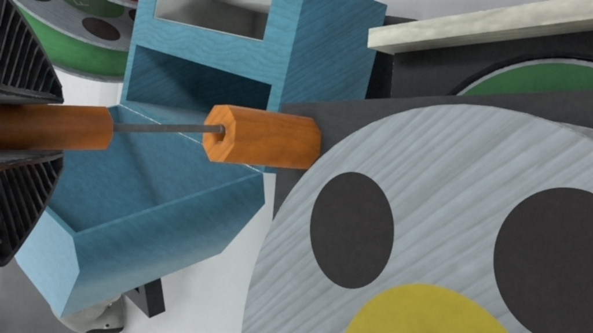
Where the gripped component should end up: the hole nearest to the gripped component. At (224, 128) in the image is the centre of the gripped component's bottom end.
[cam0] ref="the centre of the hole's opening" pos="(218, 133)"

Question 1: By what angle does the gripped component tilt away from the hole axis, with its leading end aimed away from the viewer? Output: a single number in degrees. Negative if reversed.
0.9
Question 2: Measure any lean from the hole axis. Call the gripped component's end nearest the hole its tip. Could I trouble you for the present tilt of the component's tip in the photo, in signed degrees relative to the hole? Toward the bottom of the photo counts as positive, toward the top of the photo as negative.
-5.5°
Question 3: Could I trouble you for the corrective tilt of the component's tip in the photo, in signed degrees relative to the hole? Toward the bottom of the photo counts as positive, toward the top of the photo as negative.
+5.5°
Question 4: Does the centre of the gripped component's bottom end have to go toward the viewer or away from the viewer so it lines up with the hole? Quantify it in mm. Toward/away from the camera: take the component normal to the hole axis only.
5.2 mm away
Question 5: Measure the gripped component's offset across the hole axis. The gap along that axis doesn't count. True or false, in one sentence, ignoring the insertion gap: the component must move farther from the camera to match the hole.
True, it must move farther from the camera.
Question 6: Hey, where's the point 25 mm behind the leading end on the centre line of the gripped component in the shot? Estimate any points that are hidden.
(166, 128)
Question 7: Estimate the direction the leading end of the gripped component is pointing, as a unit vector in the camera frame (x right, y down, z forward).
[0.75, -0.03, 0.66]
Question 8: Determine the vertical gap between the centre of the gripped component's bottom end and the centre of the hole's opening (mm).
0.9
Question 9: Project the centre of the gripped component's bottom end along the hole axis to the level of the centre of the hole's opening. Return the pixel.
(226, 129)
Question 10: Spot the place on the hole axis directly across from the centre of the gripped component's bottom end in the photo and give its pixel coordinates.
(216, 133)
